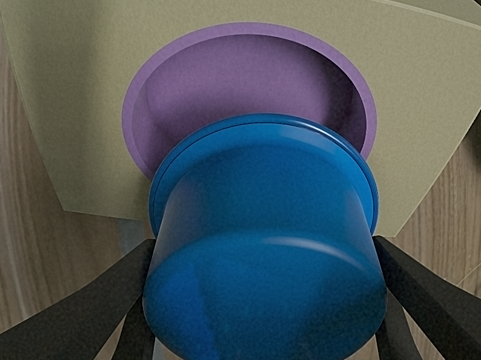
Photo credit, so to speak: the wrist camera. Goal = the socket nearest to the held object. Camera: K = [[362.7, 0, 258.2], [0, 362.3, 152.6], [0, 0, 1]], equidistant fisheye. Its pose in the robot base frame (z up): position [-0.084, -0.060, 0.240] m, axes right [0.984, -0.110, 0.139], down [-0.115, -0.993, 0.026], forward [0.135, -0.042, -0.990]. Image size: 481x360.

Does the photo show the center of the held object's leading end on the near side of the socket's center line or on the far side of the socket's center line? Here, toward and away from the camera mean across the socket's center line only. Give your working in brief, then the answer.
Leading end at [263, 220], socket at [248, 142]
Gap along the axis ≈ 19.9 mm
Pushed straight in, it lands at [263, 178]
Its miss has a component of 36.4 px to the far side
Scale that way ≈ 1.87 px/mm
Offset = 36.4 / 1.87 = 19.5 mm
Final answer: far side

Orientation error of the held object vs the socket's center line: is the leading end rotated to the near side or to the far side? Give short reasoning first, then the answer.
If it were straight, the held object would be seen about 55° from end-on
It's seen about 38° from end-on
Its tail end leans 55 - 38 = 17° to the near side, so its leading end points to the far side
Final answer: far side

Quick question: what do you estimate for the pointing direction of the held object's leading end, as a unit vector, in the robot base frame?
[0.17, 0.42, -0.89]

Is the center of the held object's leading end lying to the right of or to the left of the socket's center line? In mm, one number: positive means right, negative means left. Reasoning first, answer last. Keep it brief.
Leading end at [263, 220], socket at [248, 142]
Gap along the axis ≈ 19.9 mm
Pushed straight in, it lands at [263, 178]
Its miss has a component of 14.3 px right
Scale that way ≈ 2.7 px/mm
Offset = 14.3 / 2.7 = 5.3 mm
Final answer: +5.3

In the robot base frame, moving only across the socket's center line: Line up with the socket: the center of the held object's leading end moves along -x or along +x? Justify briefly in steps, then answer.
Move right ≈ -5.3 mm, along [0.99, -0.11, 0.13]
Move to the far side ≈ -19.4 mm, along [0.01, -0.73, -0.68]
x: -5.3 × 0.99 + -19.4 × 0.01 = -5.4 mm
Final answer: -x

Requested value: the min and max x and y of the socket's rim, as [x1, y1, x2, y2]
[132, 34, 366, 211]

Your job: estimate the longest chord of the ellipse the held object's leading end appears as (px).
228 px

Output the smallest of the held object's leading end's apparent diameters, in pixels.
182 px

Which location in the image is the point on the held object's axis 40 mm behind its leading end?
[265, 310]

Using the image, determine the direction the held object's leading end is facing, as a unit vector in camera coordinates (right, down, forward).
[0.00, -0.46, 0.89]

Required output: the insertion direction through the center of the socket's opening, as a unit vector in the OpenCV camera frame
[0.00, -0.70, 0.71]

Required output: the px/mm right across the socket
2.8

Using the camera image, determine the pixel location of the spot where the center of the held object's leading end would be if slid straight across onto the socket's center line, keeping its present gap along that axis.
[247, 185]
